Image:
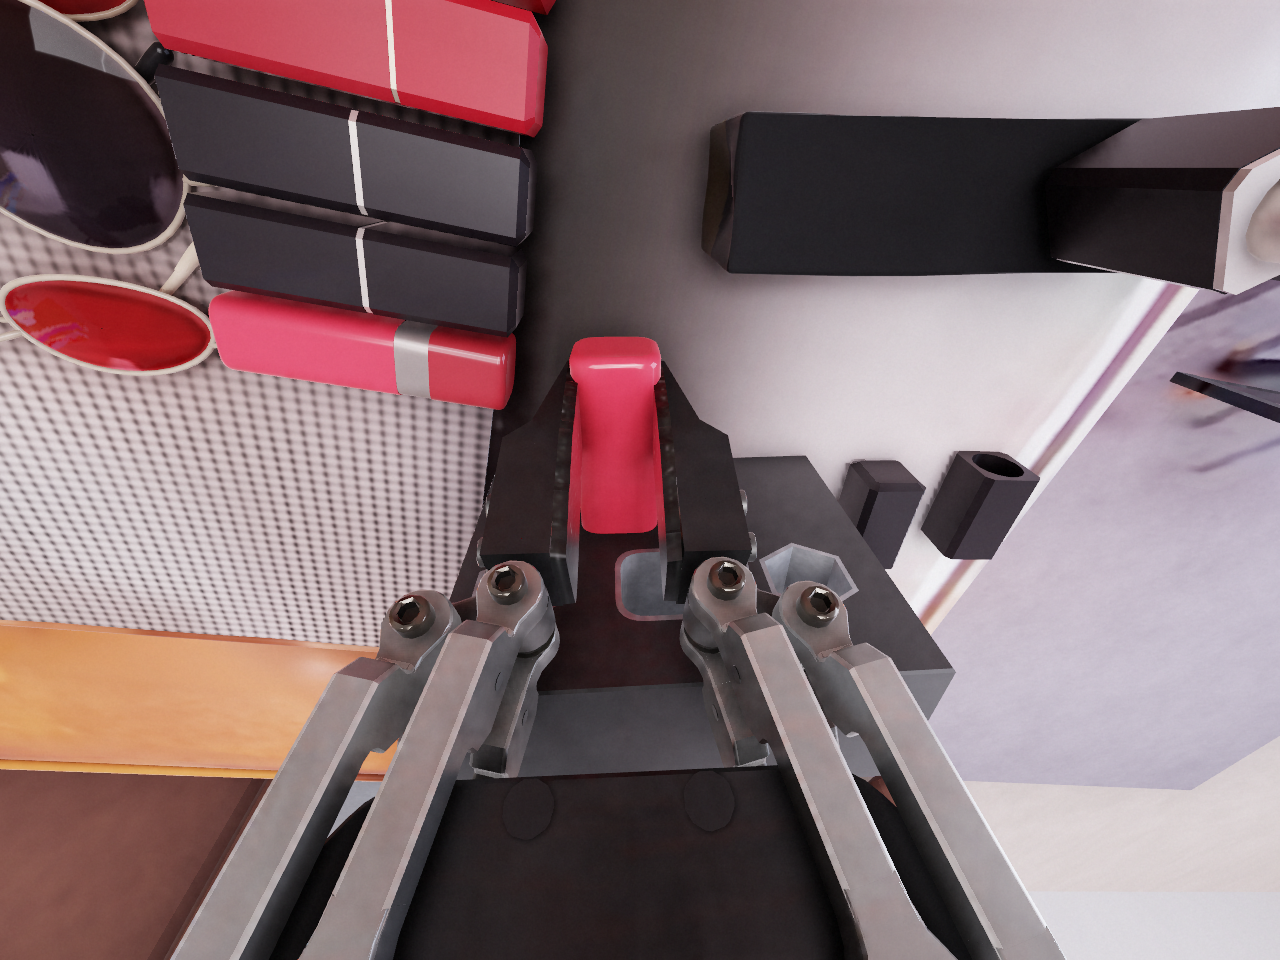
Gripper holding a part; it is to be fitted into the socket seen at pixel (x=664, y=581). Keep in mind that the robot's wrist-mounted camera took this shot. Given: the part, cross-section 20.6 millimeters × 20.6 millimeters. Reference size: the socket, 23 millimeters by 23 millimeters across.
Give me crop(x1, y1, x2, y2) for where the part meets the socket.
crop(410, 280, 860, 730)
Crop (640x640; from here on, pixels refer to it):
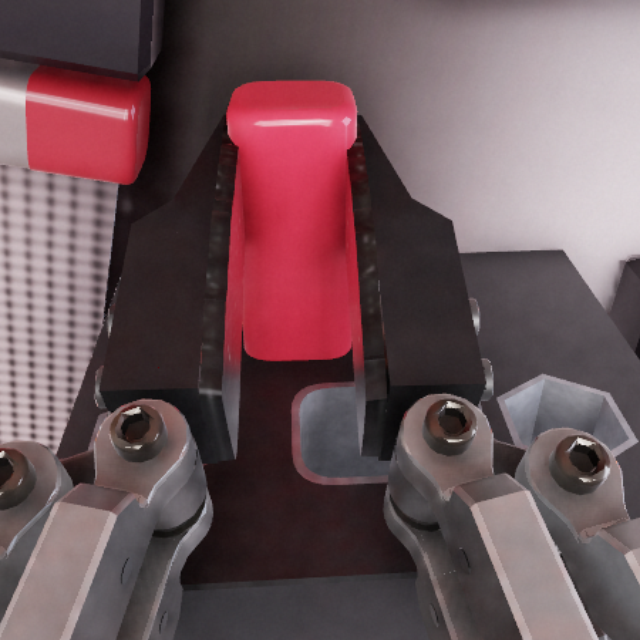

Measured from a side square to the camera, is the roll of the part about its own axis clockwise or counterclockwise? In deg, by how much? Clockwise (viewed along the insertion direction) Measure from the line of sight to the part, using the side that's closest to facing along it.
clockwise, 1°

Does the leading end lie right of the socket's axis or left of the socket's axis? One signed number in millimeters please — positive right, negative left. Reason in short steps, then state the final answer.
Leading end at [298, 328], socket at [361, 428]
Gap along the axis ≈ 11.1 mm
Pushed straight in, it lands at [299, 371]
Its miss has a component of 62.1 px left
Scale that way ≈ 5.11 px/mm
Offset = 62.1 / 5.11 = 12.2 mm
Final answer: -12.2

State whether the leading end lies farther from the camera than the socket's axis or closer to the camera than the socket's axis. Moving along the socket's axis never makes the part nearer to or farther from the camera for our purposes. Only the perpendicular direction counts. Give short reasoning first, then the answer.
Leading end at [298, 328], socket at [361, 428]
Gap along the axis ≈ 11.1 mm
Pushed straight in, it lands at [299, 371]
Its miss has a component of 56.3 px farther from the camera
Scale that way ≈ 3.5 px/mm
Offset = 56.3 / 3.5 = 16.1 mm
Final answer: farther

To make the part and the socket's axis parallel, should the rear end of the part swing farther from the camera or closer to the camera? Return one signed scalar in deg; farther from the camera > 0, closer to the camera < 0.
-2

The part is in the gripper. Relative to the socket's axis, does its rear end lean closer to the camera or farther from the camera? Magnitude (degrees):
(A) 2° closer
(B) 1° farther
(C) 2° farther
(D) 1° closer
C

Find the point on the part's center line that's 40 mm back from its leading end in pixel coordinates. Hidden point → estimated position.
[293, 130]

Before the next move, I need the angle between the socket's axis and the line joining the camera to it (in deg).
45°

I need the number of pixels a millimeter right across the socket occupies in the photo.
5.4

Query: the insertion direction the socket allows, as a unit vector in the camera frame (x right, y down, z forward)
[0.00, 0.84, 0.55]
